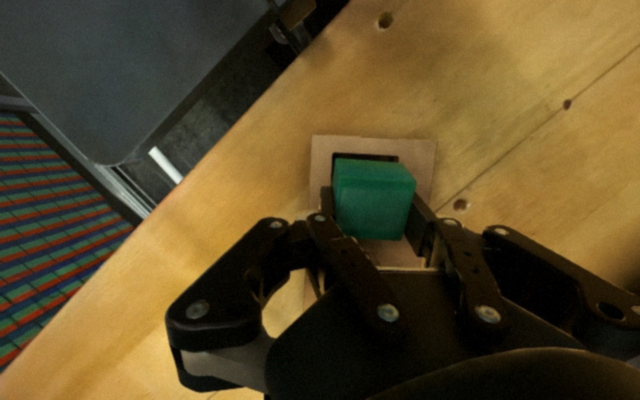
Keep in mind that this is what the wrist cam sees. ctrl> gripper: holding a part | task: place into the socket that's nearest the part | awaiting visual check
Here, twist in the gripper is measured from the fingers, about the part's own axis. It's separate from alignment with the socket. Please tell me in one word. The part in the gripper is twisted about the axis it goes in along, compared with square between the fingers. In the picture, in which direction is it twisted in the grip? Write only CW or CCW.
CW

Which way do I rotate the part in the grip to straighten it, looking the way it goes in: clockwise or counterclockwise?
counterclockwise

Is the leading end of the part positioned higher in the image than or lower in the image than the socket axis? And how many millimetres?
0.6 mm lower

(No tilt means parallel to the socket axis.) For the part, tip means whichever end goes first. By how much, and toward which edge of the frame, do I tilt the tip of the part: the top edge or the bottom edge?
16° toward the bottom edge

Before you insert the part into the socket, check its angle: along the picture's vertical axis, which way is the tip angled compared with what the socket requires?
Up

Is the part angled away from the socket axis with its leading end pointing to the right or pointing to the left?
Left

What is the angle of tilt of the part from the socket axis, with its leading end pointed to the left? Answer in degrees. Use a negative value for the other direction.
5

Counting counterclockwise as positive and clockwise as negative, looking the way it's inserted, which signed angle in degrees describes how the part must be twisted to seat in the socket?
2°

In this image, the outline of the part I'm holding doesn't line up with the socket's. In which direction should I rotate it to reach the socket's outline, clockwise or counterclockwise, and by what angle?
Counterclockwise, 2°.

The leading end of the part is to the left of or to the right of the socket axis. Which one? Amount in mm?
0.1 mm right
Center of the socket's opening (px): [362, 185]
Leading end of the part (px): [364, 188]
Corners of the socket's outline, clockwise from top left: [332, 152], [399, 156], [392, 216], [328, 212]
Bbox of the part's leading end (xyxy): [328, 157, 403, 217]
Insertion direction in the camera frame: [0.07, -0.21, 0.98]
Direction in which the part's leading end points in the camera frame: [-0.03, -0.47, 0.88]

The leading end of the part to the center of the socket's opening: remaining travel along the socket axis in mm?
Hard to tell when looking along the axis: about 0 to 19 mm. A look from the side would settle it.
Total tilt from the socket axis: 17 deg
